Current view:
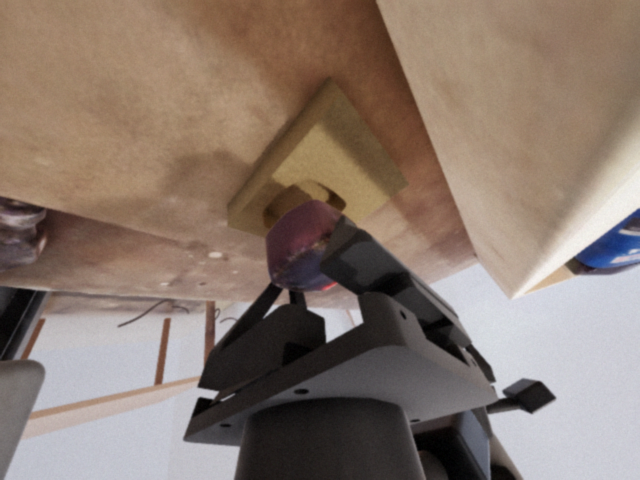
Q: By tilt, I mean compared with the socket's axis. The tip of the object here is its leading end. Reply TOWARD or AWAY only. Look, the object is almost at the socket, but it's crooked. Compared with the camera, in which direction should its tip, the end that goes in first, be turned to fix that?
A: TOWARD
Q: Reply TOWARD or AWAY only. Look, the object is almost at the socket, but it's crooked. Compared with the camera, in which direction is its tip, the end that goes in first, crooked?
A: AWAY
